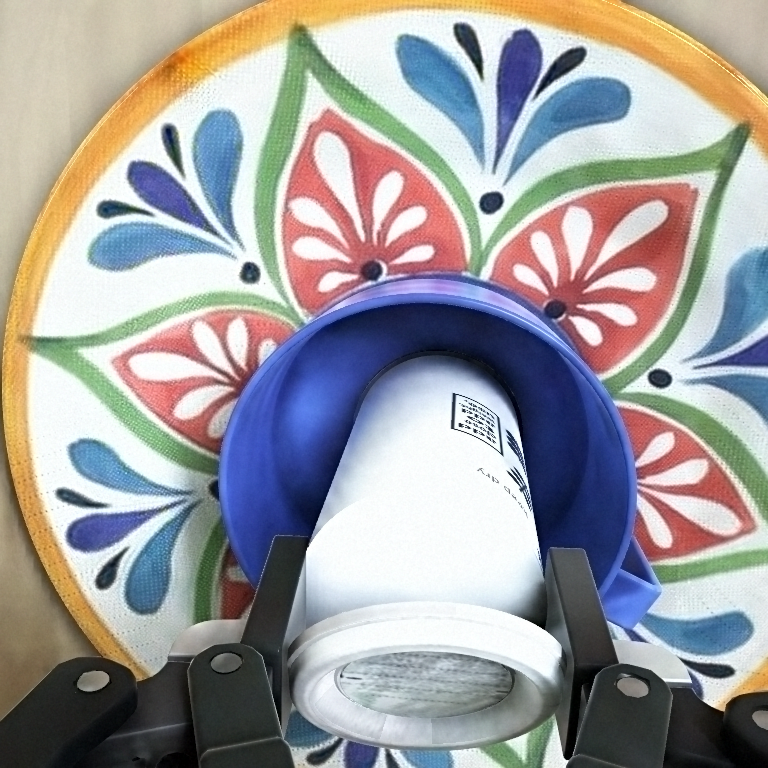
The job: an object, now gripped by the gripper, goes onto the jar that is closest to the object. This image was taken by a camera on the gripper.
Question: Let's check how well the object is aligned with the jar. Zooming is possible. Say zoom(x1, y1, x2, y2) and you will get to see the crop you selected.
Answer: zoom(250, 298, 720, 768)
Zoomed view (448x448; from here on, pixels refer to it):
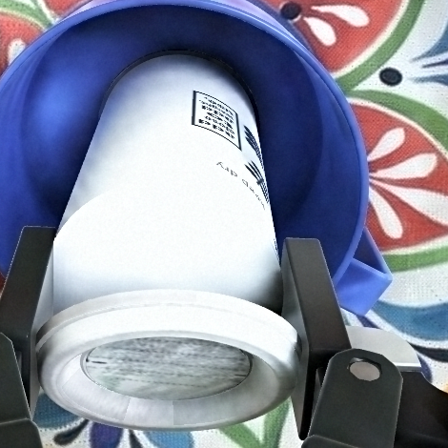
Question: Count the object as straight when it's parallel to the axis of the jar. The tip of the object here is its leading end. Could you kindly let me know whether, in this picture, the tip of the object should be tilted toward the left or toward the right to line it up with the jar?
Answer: The tip should be tilted toward the right.
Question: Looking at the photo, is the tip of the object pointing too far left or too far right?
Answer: It's pointing too far left.
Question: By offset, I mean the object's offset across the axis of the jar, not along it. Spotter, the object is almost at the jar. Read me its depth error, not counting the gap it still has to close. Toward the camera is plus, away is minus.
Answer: -3.1 mm
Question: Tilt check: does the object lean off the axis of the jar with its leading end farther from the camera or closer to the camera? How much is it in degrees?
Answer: 32° closer
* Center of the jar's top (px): (162, 293)
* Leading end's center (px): (167, 354)
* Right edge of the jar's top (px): (284, 304)
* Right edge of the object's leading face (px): (302, 357)
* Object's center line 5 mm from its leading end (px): (167, 380)
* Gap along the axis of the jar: 16.6 mm
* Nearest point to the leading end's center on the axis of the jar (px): (158, 338)
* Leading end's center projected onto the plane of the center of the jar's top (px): (170, 307)
